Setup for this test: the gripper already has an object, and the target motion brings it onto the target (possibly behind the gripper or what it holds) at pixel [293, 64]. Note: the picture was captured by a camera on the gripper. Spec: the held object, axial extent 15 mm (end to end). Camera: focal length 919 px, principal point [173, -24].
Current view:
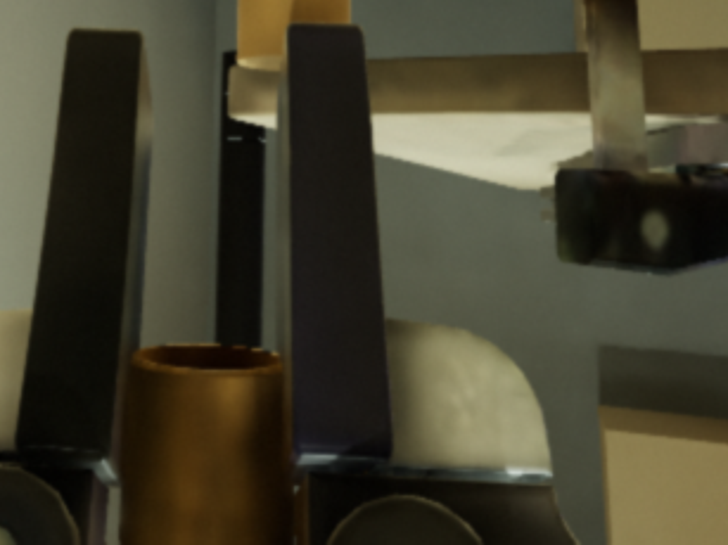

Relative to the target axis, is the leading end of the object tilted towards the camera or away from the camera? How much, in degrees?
0°
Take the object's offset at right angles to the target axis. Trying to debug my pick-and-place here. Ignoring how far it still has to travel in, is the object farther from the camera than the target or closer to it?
Closer
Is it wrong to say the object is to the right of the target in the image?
Yes
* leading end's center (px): [209, 356]
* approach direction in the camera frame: [0.04, -0.97, 0.23]
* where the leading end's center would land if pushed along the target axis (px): [218, 54]
